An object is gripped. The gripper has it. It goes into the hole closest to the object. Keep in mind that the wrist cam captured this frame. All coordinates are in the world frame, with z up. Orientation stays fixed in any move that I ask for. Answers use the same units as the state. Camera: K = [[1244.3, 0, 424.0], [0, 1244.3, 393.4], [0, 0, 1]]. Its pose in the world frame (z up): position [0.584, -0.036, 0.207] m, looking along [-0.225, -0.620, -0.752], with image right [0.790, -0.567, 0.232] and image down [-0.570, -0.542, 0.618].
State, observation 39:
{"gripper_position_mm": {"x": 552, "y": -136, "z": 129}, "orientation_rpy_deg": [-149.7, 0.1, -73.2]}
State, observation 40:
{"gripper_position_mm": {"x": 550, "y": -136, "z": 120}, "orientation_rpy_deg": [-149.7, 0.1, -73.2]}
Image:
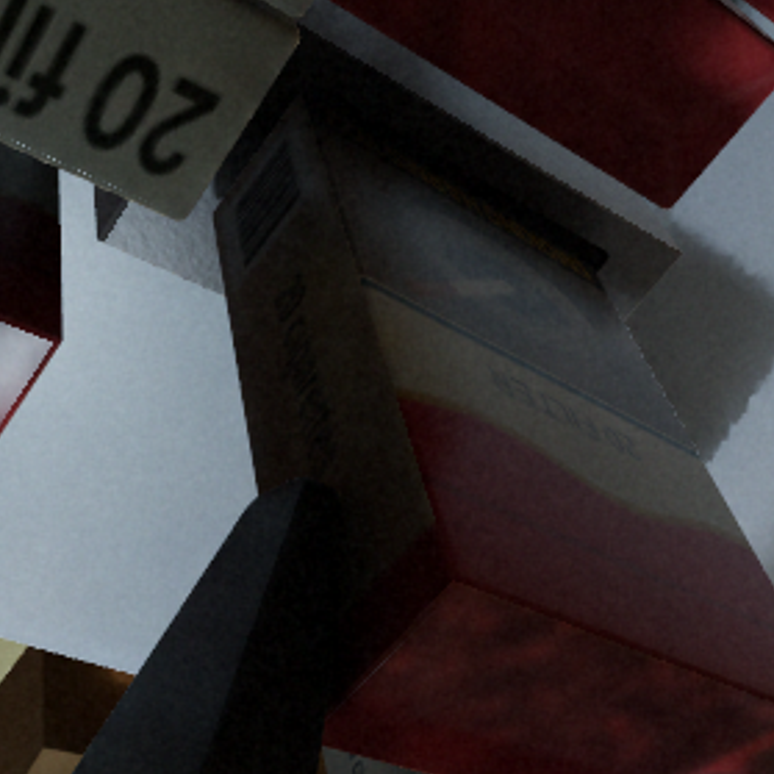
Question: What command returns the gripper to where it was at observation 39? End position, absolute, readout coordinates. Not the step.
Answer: {"x": 552, "y": -136, "z": 129}
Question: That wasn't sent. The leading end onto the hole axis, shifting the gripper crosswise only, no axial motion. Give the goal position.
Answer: {"x": 552, "y": -139, "z": 120}
